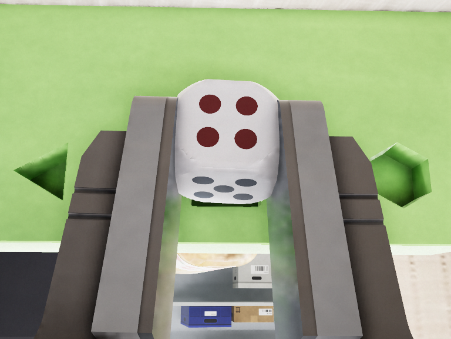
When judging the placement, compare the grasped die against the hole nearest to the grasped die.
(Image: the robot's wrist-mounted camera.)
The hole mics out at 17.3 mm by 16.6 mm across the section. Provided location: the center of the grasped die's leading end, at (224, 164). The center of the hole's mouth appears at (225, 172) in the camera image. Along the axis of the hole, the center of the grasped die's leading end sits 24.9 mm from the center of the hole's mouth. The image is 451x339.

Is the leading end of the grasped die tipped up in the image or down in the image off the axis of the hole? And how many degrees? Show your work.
Leading end at (224, 164)
10 mm back along its center line: (226, 140)
If it were straight, that would be at (225, 148)
The difference has a component of 7.8 px up in the image
At about 5.77 px/mm, that's 7.8 / 5.77 = 1.4 mm
Its tail end leans asin(1.4 / 10) = 8° that way, so its leading end points down in the image
=> Down, 8°
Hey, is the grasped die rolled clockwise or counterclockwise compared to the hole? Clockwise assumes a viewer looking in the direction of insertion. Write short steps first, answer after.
Across its leading end, its midline runs from (180, 161) to (269, 166)
Matched to the hole, that would run from (180, 163) to (269, 164)
So it's rolled about 2° clockwise
=> Clockwise
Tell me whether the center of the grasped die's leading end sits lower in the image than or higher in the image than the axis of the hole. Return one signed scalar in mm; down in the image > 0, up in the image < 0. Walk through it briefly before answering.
Leading end at (224, 164), hole at (225, 172)
Gap along the axis ≈ 24.9 mm
Pushed straight in, it lands at (222, 192)
Its miss has a component of 19.4 px down in the image
Scale that way ≈ 4.07 px/mm
Offset = 19.4 / 4.07 = 4.8 mm
=> +4.8
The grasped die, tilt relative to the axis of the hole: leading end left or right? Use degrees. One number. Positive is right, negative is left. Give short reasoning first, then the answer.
Leading end at (224, 164)
10 mm back along its center line: (226, 140)
If it were straight, that would be at (225, 148)
The difference has a component of 0.5 px right
At about 6.04 px/mm, that's 0.5 / 6.04 = 0.1 mm
Its tail end leans asin(0.1 / 10) = 1° that way, so its leading end points left
=> -1
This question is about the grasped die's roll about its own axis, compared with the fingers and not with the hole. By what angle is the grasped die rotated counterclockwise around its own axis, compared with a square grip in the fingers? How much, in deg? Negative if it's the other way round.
-2
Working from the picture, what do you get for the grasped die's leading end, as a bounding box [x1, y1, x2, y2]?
[178, 125, 269, 205]
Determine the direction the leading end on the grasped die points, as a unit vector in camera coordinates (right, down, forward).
[-0.03, 0.38, 0.92]
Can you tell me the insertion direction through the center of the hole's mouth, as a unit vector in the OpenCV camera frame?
[-0.02, 0.26, 0.97]
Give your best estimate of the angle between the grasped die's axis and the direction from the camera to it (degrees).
23°
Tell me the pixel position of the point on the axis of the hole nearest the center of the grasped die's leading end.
(228, 139)
